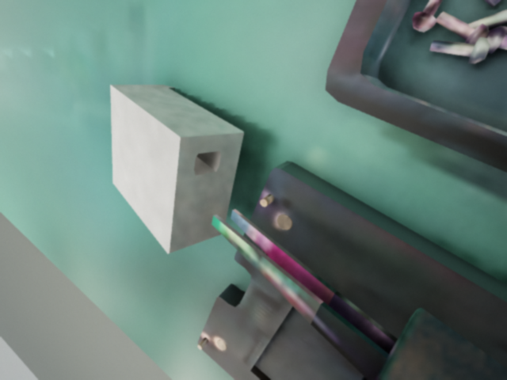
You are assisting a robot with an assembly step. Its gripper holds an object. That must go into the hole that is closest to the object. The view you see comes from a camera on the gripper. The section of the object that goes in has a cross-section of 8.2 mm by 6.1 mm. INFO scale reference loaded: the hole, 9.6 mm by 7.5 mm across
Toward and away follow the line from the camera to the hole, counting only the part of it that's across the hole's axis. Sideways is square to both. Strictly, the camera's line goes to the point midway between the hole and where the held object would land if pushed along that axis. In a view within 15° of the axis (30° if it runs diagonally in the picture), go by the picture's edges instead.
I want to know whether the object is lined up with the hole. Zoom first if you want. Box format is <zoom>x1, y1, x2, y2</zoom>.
<zoom>120, 130, 310, 320</zoom>
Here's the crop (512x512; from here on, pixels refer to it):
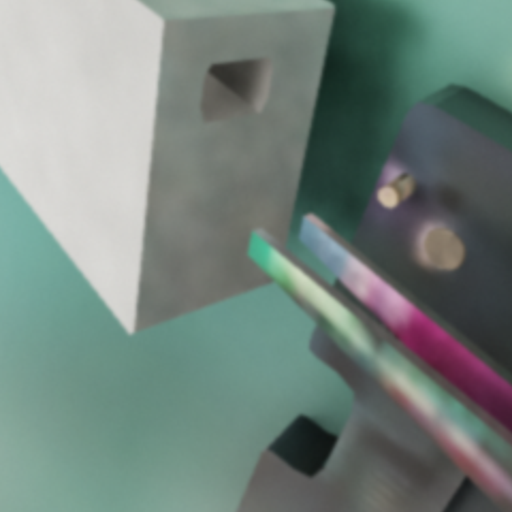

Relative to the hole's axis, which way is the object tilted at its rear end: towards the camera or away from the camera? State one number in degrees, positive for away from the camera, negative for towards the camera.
1

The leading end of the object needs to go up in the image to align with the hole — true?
yes

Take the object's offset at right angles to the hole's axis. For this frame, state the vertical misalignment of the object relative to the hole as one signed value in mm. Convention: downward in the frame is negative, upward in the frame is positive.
-9 mm

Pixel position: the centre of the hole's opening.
(237, 89)

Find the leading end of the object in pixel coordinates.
(280, 233)

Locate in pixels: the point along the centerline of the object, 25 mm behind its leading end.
(444, 379)

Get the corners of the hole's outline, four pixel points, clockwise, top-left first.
(205, 64), (275, 56), (265, 112), (198, 124)

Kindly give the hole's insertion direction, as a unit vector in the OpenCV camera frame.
[-0.65, -0.49, 0.58]

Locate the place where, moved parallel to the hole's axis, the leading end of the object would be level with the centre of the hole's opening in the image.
(206, 165)

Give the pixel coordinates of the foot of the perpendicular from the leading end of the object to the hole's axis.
(316, 151)

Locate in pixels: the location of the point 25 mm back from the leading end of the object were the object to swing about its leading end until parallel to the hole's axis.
(442, 380)
